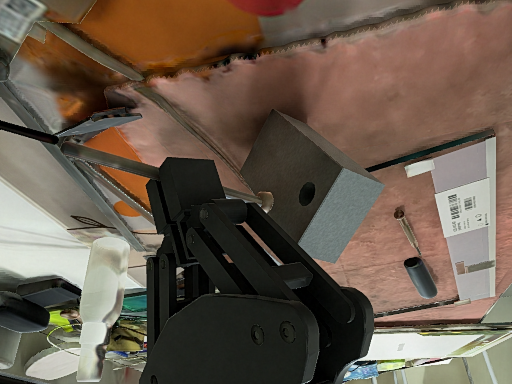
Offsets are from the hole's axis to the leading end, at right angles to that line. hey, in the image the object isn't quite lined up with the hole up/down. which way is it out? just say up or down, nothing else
down
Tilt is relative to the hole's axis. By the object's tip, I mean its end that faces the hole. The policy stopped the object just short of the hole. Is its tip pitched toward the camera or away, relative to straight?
Its tip is pitched away from the camera.
